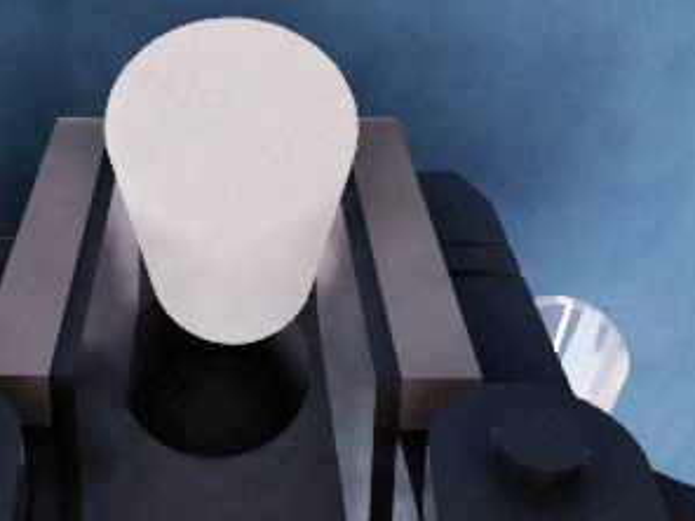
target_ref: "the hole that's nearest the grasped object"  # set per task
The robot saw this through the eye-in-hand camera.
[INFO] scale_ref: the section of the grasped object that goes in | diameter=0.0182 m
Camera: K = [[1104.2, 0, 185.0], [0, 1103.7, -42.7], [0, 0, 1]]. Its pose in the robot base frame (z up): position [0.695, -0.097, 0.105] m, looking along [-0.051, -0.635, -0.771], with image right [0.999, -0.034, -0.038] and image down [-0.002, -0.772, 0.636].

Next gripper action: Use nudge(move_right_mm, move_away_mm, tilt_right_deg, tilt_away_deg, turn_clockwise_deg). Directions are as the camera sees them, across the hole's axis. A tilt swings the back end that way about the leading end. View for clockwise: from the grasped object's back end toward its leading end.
nudge(-2.0, 1.7, 0, 10, 0)

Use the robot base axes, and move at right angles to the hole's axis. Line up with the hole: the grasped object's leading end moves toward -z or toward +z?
-z

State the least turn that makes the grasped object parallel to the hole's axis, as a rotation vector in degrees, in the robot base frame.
[-10, 0, 0]

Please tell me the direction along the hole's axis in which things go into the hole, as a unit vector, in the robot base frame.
[0.00, -1.00, 0.00]

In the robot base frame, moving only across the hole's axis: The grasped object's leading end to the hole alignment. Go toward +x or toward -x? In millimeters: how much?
-x, 2.1 mm

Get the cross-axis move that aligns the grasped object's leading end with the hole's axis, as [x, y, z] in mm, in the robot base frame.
[-2.1, 0.0, -1.7]

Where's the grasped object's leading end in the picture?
(231, 265)

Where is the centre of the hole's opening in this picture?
(214, 363)

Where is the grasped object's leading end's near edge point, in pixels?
(234, 347)

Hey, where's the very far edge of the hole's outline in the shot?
(213, 280)

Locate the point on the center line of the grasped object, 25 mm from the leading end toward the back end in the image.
(230, 130)

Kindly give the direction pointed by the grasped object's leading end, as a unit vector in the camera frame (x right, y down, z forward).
[0.04, 0.65, 0.76]

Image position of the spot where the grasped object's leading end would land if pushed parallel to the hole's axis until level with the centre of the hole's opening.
(233, 377)
